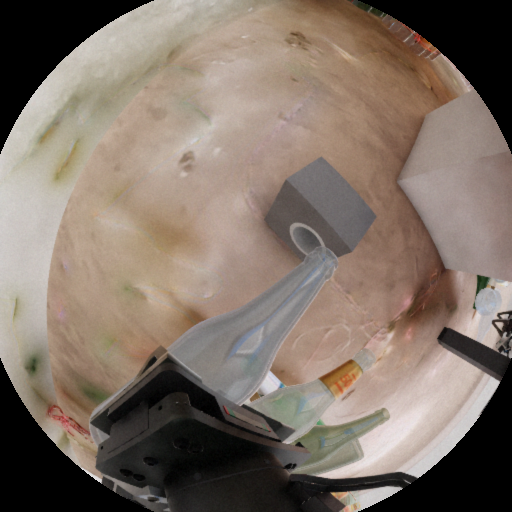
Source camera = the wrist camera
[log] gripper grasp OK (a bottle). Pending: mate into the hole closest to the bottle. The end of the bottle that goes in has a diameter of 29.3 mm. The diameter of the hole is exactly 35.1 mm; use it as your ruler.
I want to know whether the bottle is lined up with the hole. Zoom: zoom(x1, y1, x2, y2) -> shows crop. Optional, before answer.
zoom(220, 170, 400, 350)
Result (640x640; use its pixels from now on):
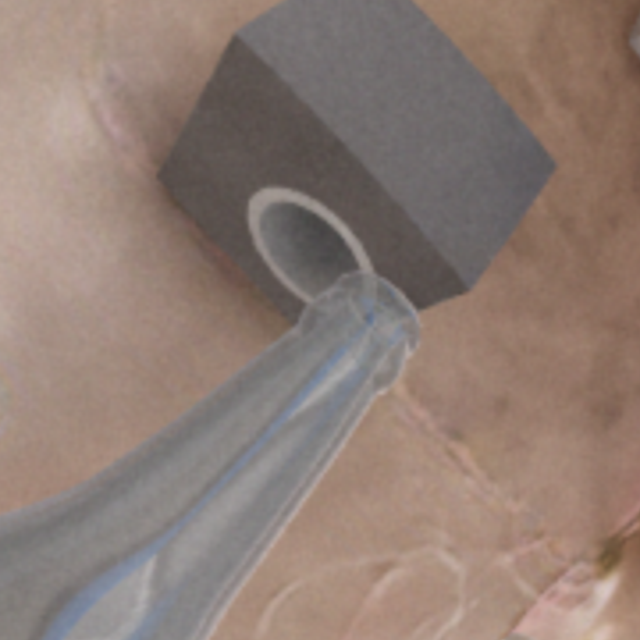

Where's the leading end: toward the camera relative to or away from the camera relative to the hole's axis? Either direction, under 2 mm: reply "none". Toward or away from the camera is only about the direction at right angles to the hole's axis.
Toward

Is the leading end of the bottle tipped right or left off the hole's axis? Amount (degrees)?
0°

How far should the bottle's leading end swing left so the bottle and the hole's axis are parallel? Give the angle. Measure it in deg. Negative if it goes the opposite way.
0
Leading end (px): (381,309)
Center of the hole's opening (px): (309,255)
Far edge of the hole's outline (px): (290,281)
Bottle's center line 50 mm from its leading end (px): (254,448)
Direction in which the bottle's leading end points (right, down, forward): [0.72, -0.63, 0.29]
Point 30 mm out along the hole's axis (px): (235,328)
